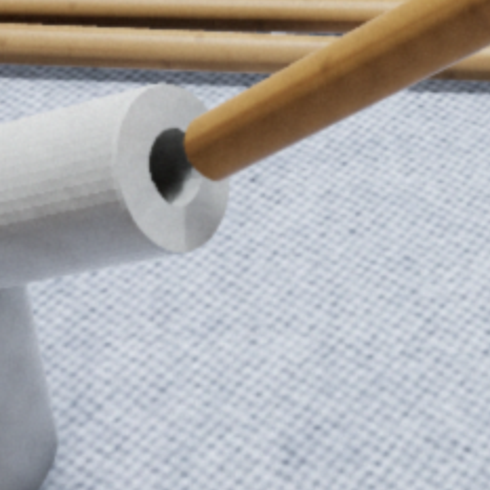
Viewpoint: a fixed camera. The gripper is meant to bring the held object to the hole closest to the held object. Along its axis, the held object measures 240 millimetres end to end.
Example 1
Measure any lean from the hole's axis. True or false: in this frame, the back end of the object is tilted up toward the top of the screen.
True
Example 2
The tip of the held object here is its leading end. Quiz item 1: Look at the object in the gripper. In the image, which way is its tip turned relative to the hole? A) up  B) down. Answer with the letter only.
B
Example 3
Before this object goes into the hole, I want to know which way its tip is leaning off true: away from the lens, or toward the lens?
Away from the lens
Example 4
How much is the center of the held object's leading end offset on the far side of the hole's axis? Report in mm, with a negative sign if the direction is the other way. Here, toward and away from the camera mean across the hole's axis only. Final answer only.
0.6
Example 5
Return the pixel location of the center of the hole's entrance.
[176, 166]
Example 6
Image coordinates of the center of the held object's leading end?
[207, 150]
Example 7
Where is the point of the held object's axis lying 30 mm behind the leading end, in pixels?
[440, 27]
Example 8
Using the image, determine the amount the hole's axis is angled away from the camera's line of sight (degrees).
50°
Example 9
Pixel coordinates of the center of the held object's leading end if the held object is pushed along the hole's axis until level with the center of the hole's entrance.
[178, 156]
